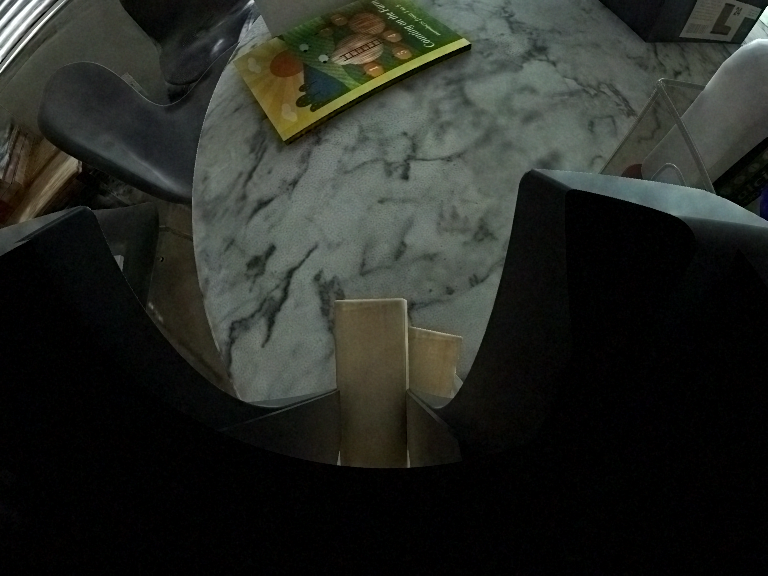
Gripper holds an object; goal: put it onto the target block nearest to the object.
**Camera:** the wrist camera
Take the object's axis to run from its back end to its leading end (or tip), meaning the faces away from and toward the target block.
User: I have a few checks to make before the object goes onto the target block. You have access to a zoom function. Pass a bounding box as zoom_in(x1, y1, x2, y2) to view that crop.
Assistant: zoom_in(250, 220, 580, 550)
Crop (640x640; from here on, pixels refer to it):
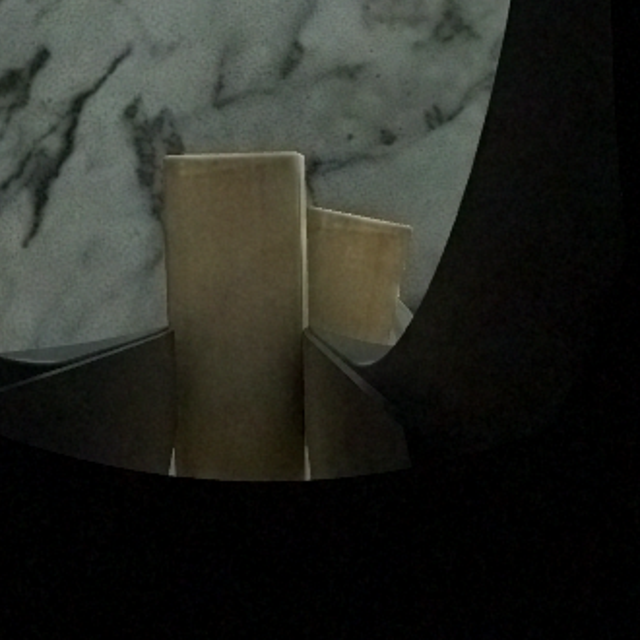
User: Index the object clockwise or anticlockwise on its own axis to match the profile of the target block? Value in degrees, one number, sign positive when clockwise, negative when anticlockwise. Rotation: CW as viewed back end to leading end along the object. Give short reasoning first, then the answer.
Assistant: Across its leading end, its midline runs from (186, 345) to (309, 347)
Matched to the target block, that would run from (187, 332) to (307, 360)
So it's rolled about 13° anticlockwise
So: 13
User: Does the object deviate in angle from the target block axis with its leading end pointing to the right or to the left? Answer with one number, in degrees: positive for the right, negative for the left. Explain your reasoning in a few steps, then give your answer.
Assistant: Leading end at (247, 347)
10 mm back along its center line: (238, 359)
If it were straight, that would be at (238, 350)
The difference has a component of 0.4 px to the right
At about 5.38 px/mm, that's 0.4 / 5.38 = 0.1 mm
Its back end leans asin(0.1 / 10) = 1° that way, so its leading end points to the left
So: -1
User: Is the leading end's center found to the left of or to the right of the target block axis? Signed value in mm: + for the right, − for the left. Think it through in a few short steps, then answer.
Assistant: Leading end at (247, 347), target block at (322, 380)
Gap along the axis ≈ 18.5 mm
Pushed straight on, it lands at (260, 341)
Its miss has a component of 62.3 px to the left
Scale that way ≈ 4.48 px/mm
Offset = 62.3 / 4.48 = 13.9 mm
So: -13.9
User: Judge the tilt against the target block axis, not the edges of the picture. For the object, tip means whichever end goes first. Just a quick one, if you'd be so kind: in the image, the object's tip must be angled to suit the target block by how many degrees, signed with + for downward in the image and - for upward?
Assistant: +10°
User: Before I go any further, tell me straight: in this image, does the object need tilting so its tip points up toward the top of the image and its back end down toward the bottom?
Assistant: No
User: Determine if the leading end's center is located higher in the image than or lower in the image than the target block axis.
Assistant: higher
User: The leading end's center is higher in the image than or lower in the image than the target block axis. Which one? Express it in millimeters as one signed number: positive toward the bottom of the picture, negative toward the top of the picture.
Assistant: -8.7
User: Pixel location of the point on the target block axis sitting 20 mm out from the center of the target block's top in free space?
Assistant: (317, 392)
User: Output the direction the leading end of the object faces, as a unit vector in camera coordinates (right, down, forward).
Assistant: [0.13, 0.07, 0.99]
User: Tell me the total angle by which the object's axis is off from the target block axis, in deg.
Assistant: 10°
